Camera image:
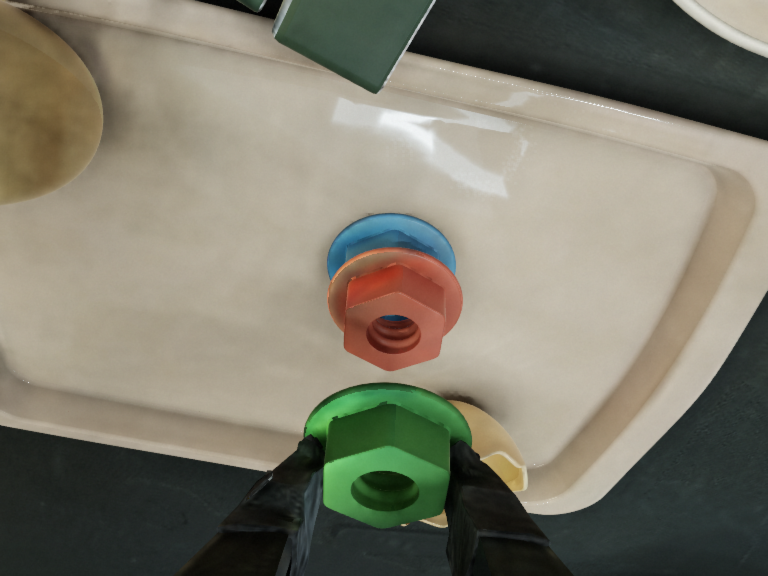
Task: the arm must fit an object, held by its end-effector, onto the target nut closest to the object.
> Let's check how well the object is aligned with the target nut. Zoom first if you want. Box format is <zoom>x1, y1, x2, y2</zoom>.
<zoom>230, 210, 550, 530</zoom>
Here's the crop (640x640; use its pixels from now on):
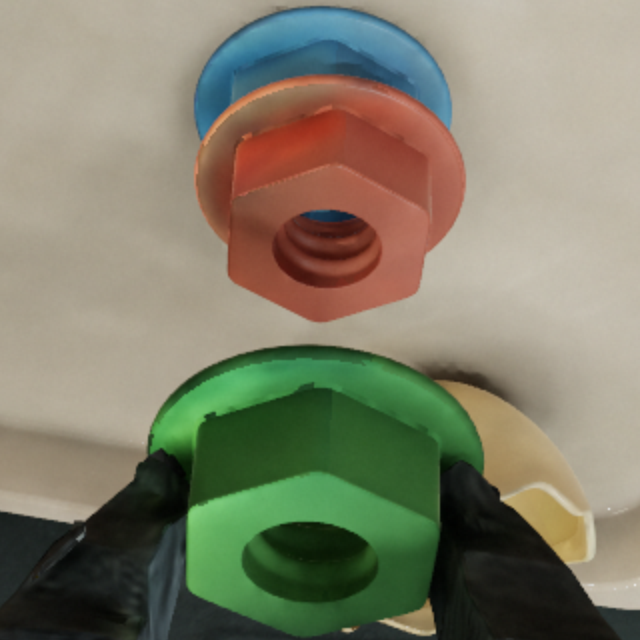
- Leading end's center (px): (315, 454)
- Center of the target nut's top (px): (326, 250)
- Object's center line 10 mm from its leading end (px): (311, 535)
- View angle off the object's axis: 51 deg
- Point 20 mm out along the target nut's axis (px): (321, 377)
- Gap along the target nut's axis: 32.3 mm
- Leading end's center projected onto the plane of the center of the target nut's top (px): (325, 237)

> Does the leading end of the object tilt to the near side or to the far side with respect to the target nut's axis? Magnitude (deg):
1 deg to the far side

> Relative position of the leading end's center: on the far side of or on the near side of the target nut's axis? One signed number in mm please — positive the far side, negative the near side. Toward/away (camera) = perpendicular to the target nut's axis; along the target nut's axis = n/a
-2.1

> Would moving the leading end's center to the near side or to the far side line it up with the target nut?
Far side

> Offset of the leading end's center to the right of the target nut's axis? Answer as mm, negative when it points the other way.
-0.3

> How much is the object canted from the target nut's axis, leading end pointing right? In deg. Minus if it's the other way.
0
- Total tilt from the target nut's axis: 1 deg
